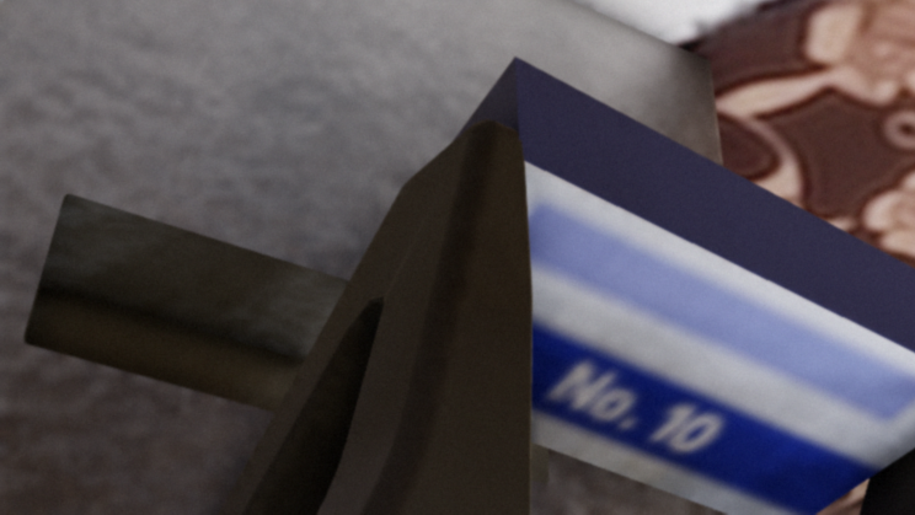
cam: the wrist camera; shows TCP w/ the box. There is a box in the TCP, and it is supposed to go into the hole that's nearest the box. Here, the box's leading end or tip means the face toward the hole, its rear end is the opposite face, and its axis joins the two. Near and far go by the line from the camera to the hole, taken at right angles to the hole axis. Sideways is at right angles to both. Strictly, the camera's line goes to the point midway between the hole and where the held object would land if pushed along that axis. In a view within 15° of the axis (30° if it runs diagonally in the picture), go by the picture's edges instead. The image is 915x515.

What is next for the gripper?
Swing the box's rear end 8.7° toward the camera, pivoting on its leading end. Shift the box 23.2 mm left. Then push it straight in.

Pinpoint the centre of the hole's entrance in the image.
[316, 344]

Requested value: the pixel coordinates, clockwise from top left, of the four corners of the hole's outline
[64, 191], [547, 342], [549, 485], [21, 347]

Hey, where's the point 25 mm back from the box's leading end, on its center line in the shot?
[751, 250]

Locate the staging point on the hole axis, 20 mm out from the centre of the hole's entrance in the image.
[403, 240]

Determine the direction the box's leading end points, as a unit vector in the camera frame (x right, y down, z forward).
[-0.60, 0.63, 0.49]

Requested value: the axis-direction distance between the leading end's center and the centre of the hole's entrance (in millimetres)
20.0 mm

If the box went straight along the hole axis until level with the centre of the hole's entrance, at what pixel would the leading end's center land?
[479, 499]

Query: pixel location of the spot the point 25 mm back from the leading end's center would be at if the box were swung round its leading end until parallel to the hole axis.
[737, 271]

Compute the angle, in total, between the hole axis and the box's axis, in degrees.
8.7°
